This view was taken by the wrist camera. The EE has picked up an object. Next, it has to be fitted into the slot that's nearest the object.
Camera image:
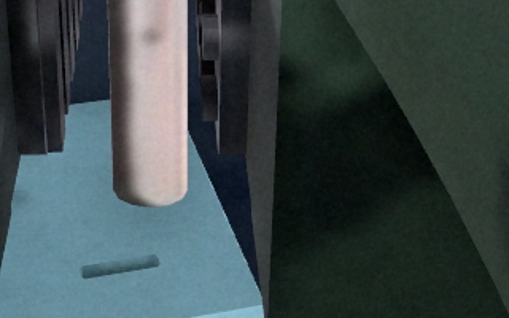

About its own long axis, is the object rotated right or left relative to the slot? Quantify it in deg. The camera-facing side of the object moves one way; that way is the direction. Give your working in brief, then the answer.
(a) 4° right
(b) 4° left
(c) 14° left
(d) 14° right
Across its leading end, its midline runs from [119, 205] to [181, 205]
Matched to the slot, that would run from [119, 210] to [180, 200]
So it's rolled about 14° left
So: c

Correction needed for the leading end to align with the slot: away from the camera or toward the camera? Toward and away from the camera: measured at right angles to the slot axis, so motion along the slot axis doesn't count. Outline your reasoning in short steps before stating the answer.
Leading end at [150, 205], slot at [120, 266]
Gap along the axis ≈ 12.9 mm
Pushed straight in, it lands at [151, 274]
Its miss has a component of 8.8 px toward the camera
Scale that way ≈ 4.61 px/mm
Offset = 8.8 / 4.61 = 1.9 mm
So: away

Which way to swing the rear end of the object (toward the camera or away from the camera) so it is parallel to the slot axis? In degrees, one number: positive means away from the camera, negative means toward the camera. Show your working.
If it were straight, the object would be seen about 52° from end-on
It's seen about 53° from end-on
Its rear end leans 53 - 52 = 1° away from the camera, so its leading end points toward the camera
So: -1
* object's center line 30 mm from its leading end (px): [147, 27]
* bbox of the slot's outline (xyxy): [79, 253, 160, 279]
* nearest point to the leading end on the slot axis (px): [118, 197]
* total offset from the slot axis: 5.3 mm
